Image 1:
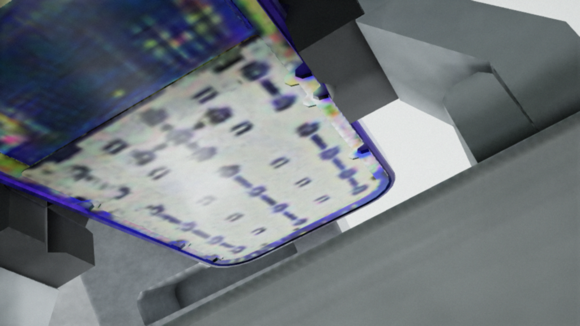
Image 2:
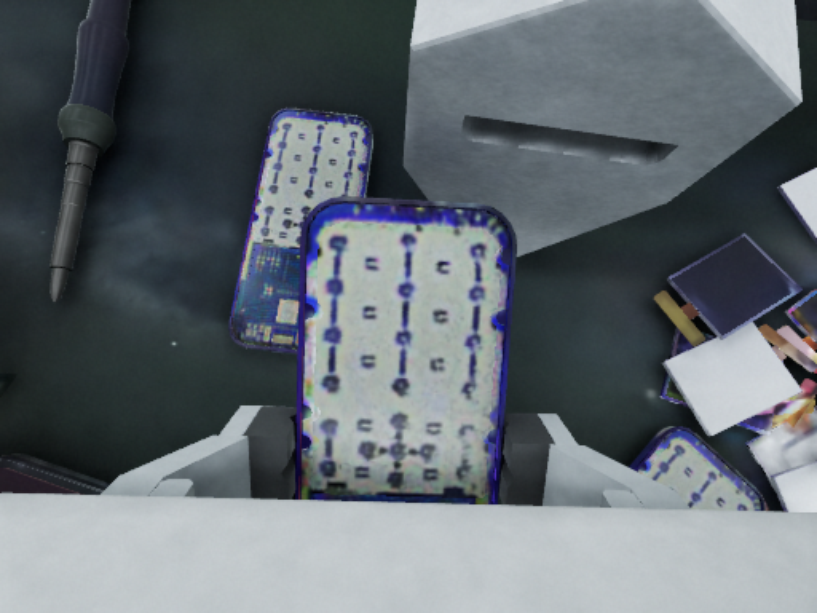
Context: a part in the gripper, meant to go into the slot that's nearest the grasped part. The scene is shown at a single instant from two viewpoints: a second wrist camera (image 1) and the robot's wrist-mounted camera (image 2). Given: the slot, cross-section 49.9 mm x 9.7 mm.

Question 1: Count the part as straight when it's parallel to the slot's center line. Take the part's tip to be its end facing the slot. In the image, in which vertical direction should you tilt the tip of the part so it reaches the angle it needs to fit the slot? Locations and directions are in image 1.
Up
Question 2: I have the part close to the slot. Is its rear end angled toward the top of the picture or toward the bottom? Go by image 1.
Top
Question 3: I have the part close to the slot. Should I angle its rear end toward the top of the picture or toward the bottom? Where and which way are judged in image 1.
Bottom
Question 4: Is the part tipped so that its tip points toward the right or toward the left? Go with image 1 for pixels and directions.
Its tip points toward the right.
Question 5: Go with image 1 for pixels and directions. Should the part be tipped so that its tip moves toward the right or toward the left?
Its tip should move toward the left.
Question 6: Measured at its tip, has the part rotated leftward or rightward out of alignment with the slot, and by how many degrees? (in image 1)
Rightward, 13°
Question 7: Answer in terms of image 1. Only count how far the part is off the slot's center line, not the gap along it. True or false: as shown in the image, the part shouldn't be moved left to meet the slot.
False
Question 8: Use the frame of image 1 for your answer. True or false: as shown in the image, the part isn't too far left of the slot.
True
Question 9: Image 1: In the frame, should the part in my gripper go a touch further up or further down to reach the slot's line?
down
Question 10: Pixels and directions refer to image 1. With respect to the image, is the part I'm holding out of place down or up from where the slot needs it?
up
